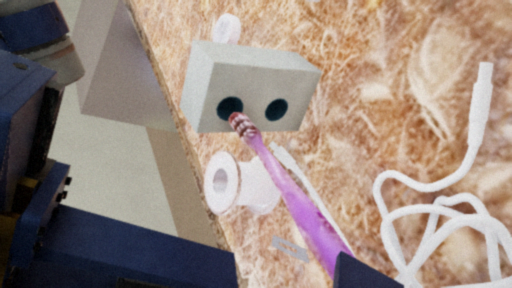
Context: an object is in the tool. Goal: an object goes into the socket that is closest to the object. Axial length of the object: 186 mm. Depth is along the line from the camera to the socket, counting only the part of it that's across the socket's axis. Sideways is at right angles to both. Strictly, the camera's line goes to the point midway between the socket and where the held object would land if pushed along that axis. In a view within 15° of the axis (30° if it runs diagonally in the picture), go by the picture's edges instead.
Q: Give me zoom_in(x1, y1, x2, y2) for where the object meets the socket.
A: zoom_in(170, 80, 270, 180)
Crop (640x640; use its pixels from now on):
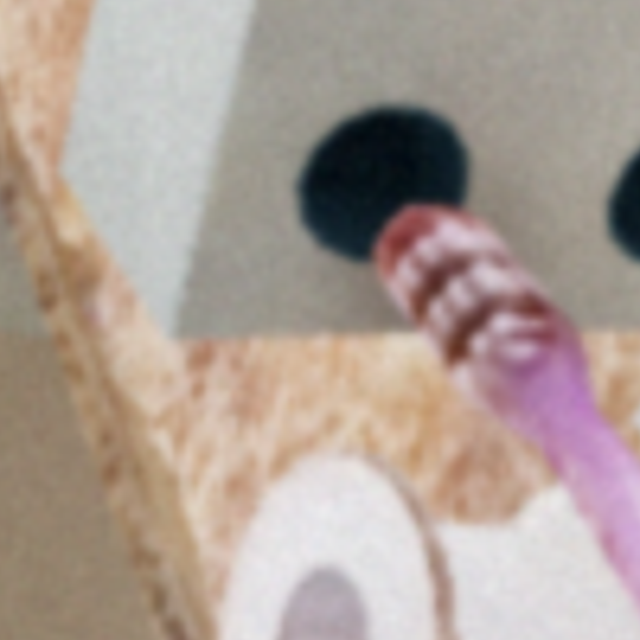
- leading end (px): [420, 230]
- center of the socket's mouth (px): [385, 187]
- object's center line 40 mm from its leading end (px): [576, 446]
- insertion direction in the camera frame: [-0.46, -0.57, 0.68]
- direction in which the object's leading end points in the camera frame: [-0.40, -0.56, 0.72]
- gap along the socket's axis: 3.5 mm
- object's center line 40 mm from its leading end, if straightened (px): [598, 450]
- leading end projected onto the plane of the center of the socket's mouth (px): [406, 213]
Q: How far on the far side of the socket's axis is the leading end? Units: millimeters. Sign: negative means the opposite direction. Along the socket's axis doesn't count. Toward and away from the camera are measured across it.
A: 4.8
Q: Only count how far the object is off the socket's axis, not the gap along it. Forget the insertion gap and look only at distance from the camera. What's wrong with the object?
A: Too far from the camera.
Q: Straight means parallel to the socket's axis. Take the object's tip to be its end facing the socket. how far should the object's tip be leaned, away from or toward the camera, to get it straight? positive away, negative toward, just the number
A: -3°
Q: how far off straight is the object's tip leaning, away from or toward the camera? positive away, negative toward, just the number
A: +3°
